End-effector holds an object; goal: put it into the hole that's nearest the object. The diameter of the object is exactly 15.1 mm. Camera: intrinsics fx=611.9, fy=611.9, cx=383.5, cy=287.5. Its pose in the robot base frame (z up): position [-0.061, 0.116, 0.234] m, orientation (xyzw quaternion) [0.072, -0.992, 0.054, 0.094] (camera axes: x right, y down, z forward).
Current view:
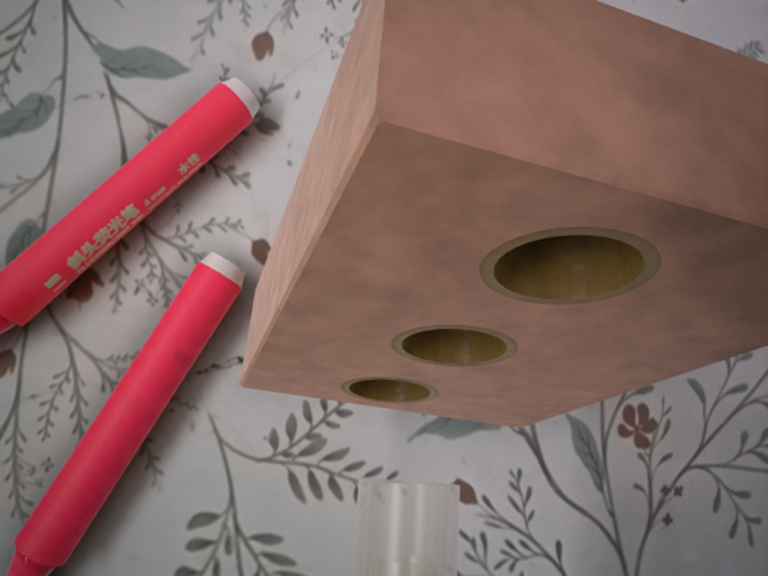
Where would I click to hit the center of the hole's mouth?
[453, 347]

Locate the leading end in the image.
[409, 481]

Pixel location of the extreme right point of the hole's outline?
[507, 349]

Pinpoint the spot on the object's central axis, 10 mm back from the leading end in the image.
[405, 553]

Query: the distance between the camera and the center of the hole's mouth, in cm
10.8 cm

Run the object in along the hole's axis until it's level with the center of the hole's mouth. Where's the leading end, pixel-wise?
[416, 334]

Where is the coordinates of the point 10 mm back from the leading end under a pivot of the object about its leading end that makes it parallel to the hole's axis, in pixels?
[405, 553]

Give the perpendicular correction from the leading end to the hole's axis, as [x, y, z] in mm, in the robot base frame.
[-7.9, 1.2, -3.6]

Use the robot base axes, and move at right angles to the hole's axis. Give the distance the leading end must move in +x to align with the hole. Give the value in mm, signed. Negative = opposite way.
-7.9

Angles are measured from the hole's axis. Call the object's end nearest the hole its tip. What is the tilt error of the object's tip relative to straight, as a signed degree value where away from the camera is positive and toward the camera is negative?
-8°

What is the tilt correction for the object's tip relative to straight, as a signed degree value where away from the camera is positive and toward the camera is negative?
+8°

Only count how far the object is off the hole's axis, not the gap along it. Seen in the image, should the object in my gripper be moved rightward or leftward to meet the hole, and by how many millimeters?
Rightward, 6.4 mm

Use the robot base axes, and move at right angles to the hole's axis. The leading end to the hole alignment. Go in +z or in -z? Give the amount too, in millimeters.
3.6 mm -z

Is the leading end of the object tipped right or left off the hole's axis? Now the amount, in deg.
0°

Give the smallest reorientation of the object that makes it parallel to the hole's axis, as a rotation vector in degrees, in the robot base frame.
[7, 1, -2]

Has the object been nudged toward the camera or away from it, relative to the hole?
Toward it
